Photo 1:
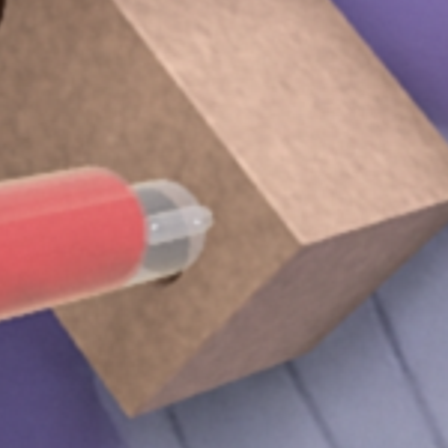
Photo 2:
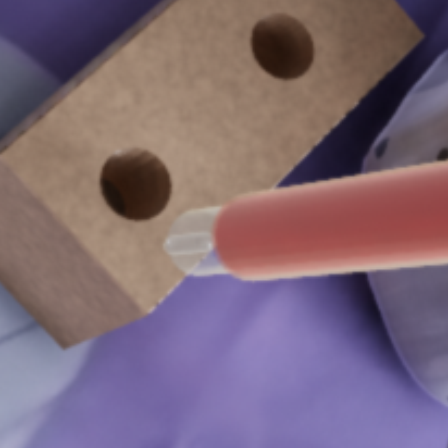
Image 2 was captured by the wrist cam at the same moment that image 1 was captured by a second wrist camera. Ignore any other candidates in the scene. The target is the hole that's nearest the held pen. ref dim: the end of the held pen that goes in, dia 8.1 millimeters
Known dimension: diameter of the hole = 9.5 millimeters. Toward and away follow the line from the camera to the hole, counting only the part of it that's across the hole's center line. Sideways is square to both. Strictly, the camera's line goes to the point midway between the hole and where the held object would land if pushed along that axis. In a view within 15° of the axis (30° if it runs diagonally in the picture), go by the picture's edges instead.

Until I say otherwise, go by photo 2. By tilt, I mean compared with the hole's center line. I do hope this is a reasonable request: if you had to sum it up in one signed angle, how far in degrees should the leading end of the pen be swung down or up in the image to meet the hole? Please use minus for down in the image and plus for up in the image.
-8°
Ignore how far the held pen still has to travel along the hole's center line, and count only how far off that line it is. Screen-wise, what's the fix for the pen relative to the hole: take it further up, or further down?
Take it further up on the screen.
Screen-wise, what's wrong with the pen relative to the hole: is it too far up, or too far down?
It's too far down on the screen.
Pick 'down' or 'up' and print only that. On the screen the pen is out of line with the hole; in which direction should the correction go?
up
